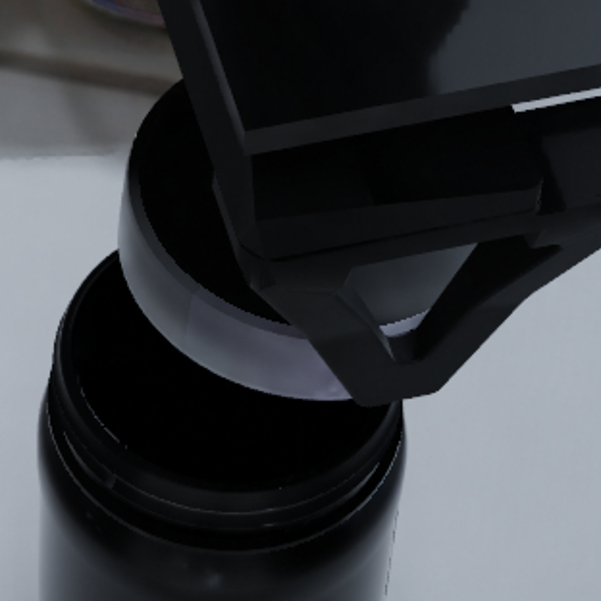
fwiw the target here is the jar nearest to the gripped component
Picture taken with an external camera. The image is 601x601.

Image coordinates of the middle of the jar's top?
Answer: [229, 351]
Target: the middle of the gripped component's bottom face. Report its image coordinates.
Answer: [307, 248]
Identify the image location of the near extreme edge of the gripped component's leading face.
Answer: [294, 400]
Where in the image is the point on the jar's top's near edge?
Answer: [215, 494]
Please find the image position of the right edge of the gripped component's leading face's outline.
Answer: [496, 273]
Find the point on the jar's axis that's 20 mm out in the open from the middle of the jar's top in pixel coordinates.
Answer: [235, 280]
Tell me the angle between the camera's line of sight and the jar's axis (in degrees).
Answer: 36 degrees
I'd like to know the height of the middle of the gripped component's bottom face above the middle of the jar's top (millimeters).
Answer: 4.4 mm
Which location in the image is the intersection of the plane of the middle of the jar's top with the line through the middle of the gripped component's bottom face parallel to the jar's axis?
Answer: [305, 264]
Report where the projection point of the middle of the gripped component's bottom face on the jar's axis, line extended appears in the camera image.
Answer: [231, 336]
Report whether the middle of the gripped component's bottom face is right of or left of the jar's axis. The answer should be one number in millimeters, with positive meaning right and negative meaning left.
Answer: 11.4
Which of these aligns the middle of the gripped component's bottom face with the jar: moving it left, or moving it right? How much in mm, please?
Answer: left, 11.4 mm
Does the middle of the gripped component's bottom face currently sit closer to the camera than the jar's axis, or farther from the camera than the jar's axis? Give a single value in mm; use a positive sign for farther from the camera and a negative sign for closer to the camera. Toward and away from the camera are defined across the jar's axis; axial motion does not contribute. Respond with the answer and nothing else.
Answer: 19.8
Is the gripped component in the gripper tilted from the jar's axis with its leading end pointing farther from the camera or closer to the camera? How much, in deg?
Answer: closer, 2 degrees
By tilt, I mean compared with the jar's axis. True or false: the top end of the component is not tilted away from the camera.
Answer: False
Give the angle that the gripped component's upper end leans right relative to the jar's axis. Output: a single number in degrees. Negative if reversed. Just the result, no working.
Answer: 3
